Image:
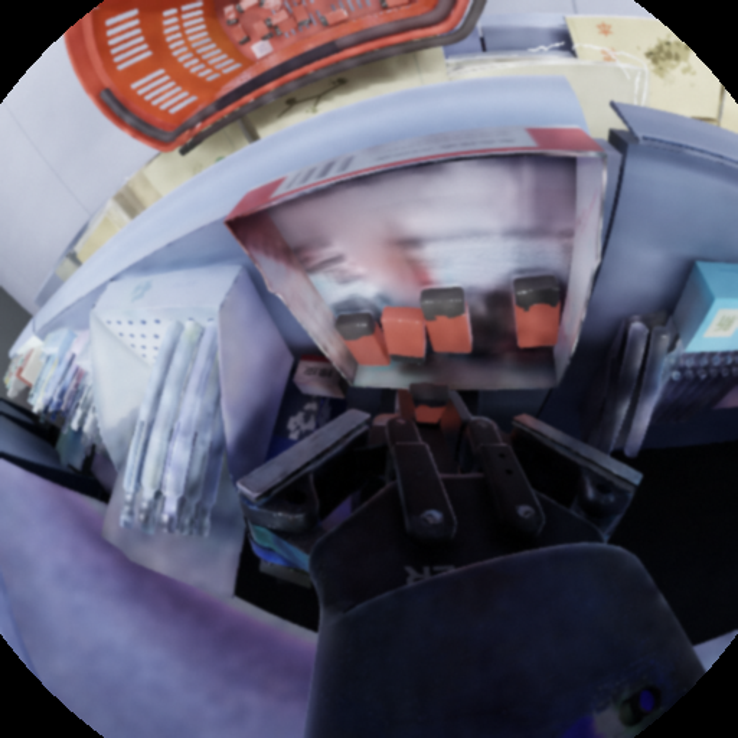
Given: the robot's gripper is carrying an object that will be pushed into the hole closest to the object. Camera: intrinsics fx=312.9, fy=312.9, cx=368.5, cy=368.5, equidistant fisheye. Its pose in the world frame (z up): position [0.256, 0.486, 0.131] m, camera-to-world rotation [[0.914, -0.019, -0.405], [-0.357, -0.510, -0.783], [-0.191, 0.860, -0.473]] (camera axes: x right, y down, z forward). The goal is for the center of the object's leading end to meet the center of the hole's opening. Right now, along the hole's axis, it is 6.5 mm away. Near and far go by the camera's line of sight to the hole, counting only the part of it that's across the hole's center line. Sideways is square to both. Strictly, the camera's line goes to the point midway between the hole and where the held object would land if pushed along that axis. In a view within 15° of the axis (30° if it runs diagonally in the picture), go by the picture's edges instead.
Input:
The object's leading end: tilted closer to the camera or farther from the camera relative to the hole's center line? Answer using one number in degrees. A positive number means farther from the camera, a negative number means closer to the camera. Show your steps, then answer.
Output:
Leading end at (420, 414)
30 mm back along its center line: (426, 399)
If it were straight, that would be at (408, 393)
The difference has a component of 12.7 px closer to the camera
At about 1.58 px/mm, that's 12.7 / 1.58 = 8.0 mm
Its tail end leans asin(8.0 / 30) = 15° that way, so its leading end points farther from the camera
Final answer: 15
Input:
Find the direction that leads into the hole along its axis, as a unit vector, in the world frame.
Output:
[0.00, -1.00, 0.00]
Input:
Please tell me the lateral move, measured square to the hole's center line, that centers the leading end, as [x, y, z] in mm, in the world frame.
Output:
[0.2, 0.0, 0.8]
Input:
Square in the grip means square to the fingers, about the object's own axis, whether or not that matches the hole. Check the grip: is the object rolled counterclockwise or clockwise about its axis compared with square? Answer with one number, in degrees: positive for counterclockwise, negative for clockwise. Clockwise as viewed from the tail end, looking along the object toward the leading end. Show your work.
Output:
Across its leading end, its midline runs from (402, 413) to (437, 414)
Square in the fingers, that would run from (402, 413) to (437, 414)
So it's rolled about 0°
Final answer: 0
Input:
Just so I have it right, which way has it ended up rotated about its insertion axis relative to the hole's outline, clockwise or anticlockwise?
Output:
Anticlockwise
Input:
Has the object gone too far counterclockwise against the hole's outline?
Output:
Yes
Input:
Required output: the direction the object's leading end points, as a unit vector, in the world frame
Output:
[-0.34, -0.93, -0.09]
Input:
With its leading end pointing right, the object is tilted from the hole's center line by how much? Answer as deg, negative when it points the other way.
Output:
-13
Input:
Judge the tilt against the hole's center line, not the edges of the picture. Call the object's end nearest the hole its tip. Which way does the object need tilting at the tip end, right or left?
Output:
Right
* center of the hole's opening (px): (422, 419)
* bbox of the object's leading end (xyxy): [402, 405, 437, 423]
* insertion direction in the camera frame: [0.36, 0.51, 0.78]
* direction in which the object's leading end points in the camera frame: [0.04, 0.40, 0.91]
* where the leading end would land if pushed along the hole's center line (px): (422, 418)
